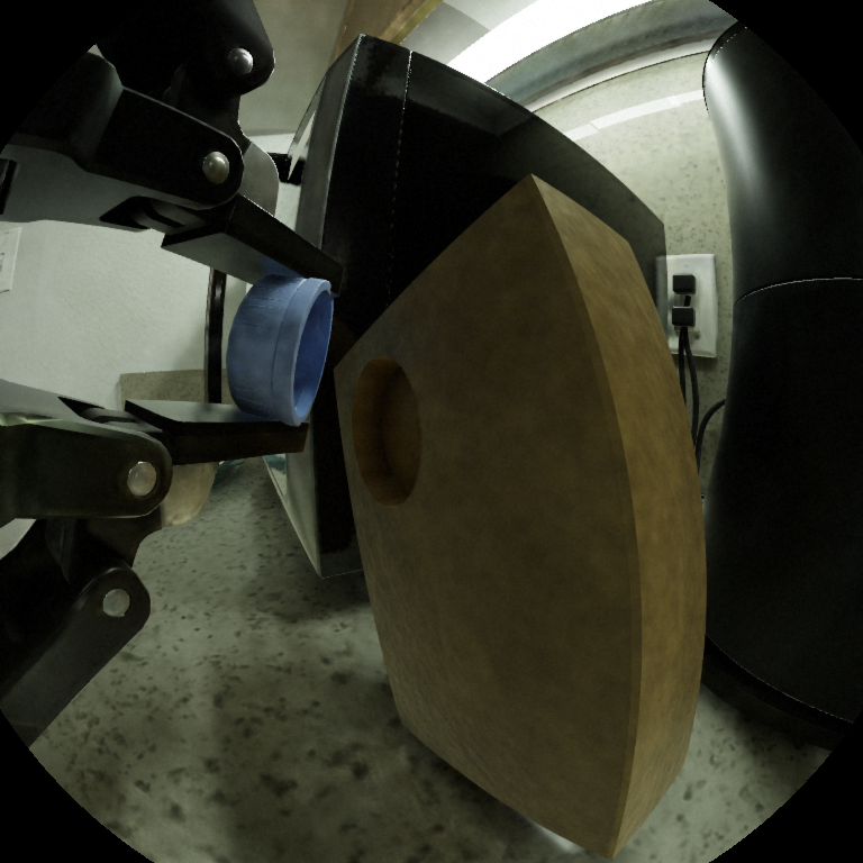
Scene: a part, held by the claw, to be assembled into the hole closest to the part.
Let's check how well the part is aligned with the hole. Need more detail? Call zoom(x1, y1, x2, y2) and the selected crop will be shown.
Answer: zoom(90, 170, 550, 630)
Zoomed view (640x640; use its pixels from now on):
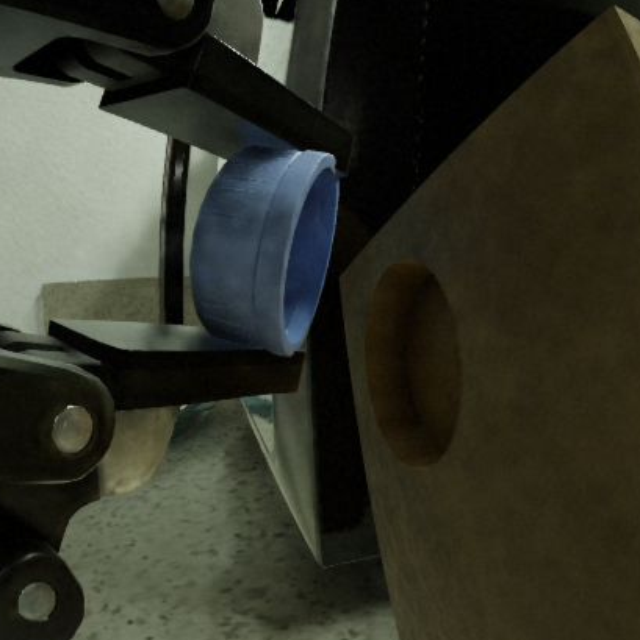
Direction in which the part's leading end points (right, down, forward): [0.97, 0.20, 0.16]
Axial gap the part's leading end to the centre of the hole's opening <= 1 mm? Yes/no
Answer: No
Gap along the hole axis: 15 mm
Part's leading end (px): (312, 254)
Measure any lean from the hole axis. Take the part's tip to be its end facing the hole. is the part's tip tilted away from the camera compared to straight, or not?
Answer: no
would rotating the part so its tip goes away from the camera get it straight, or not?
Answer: yes
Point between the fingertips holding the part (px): (282, 255)
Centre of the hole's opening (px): (404, 363)
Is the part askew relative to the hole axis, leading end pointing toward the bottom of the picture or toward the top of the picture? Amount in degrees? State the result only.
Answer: 12.6° down
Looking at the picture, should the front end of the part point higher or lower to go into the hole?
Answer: higher
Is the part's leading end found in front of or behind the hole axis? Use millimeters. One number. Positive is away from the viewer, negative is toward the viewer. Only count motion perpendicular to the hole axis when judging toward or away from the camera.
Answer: +2
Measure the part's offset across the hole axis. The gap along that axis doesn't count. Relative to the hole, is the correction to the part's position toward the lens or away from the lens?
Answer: Toward the lens
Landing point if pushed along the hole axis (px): (397, 257)
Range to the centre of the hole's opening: 8.1 cm
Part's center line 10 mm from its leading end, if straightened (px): (249, 254)
